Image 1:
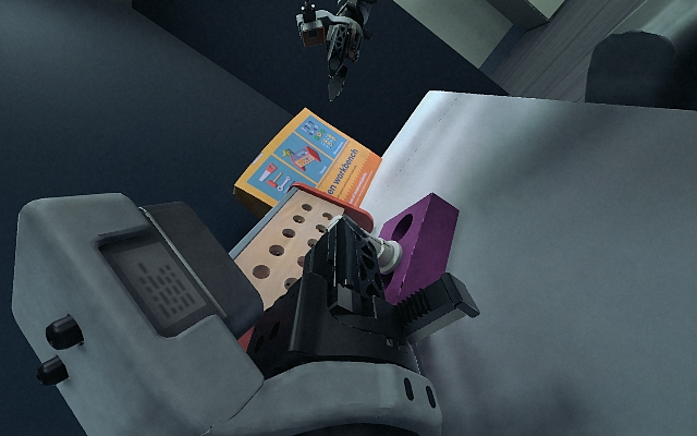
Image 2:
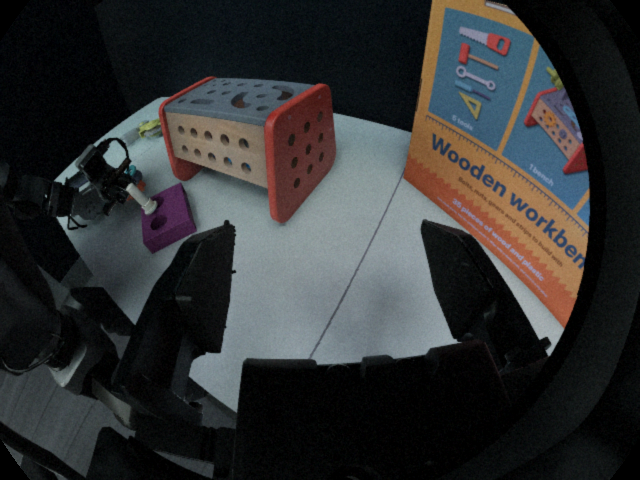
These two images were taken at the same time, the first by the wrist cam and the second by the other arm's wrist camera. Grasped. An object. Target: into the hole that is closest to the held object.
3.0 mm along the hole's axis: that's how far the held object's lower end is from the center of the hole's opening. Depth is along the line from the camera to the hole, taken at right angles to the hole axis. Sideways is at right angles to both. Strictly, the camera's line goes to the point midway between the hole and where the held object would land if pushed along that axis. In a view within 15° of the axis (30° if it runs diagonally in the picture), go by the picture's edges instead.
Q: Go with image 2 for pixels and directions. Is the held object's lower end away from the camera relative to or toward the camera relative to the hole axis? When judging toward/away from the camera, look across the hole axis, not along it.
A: Toward
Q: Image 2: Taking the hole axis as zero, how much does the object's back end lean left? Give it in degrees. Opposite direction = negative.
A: 12
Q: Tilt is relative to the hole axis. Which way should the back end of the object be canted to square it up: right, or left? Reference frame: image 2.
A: It should be canted right.
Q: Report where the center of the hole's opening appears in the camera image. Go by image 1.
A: [382, 278]
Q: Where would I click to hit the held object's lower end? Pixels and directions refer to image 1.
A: [390, 258]
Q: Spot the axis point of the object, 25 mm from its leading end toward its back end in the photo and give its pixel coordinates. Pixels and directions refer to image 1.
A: [367, 244]
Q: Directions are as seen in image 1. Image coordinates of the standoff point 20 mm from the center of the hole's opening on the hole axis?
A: [361, 266]
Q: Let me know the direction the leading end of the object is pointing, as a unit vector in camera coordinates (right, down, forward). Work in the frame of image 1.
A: [0.76, 0.50, 0.41]
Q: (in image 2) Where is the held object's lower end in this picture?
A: [152, 209]
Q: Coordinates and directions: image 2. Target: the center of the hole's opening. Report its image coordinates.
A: [156, 203]
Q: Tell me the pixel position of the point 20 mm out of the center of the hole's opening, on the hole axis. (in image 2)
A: [151, 194]
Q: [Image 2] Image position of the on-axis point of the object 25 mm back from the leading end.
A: [142, 199]
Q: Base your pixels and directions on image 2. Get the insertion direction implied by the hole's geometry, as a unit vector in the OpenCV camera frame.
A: [0.03, 0.60, 0.80]
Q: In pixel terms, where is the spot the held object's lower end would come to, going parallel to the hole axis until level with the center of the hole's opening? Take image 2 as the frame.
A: [153, 210]
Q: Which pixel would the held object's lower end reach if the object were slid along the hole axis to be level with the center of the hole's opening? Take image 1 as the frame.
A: [393, 260]
